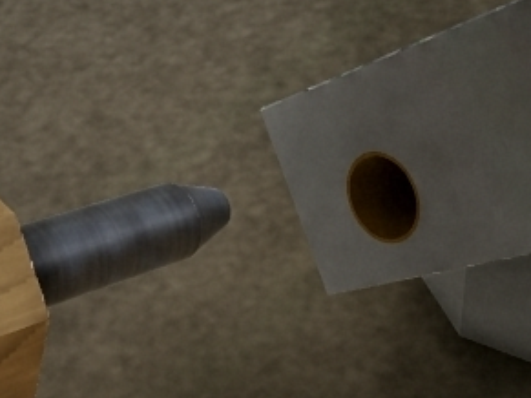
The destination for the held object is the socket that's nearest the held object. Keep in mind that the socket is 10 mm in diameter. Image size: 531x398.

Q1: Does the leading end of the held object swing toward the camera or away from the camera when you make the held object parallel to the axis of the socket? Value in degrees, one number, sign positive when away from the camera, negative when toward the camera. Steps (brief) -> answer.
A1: If it were straight, the held object would be seen about 52° from end-on
It's seen about 49° from end-on
Its tail end leans 52 - 49 = 3° toward the camera, so its leading end points away from the camera
Answer: -3
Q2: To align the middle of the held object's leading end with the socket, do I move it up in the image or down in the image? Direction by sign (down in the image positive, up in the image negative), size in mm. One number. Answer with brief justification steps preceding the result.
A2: Leading end at x=218, y=207, socket at x=382, y=198
Gap along the axis ≈ 23.9 mm
Pushed straight in, it lands at x=373, y=144
Its miss has a component of 53.0 px up in the image
Scale that way ≈ 8.73 px/mm
Offset = 53.0 / 8.73 = 6.1 mm
Answer: 6.1
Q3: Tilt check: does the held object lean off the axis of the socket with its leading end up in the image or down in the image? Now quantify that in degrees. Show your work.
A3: Leading end at x=218, y=207
20 mm back along its center line: x=65, y=256
If it were straight, that would be at x=63, y=270
The difference has a component of 11.7 px up in the image
At about 10.61 px/mm, that's 11.7 / 10.61 = 1.1 mm
Its tail end leans asin(1.1 / 20) = 3° that way, so its leading end points down in the image
Answer: down, 3°
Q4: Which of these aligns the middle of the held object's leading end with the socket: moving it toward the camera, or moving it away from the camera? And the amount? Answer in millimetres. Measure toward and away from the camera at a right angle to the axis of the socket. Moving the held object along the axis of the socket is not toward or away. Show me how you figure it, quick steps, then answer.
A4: Leading end at x=218, y=207, socket at x=382, y=198
Gap along the axis ≈ 23.9 mm
Pushed straight in, it lands at x=373, y=144
Its miss has a component of 12.5 px toward the camera
Scale that way ≈ 6.28 px/mm
Offset = 12.5 / 6.28 = 2.0 mm
Answer: away, 2.0 mm
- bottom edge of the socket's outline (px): x=398, y=238
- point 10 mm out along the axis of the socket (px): x=322, y=224
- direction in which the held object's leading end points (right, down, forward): [0.75, -0.29, 0.59]
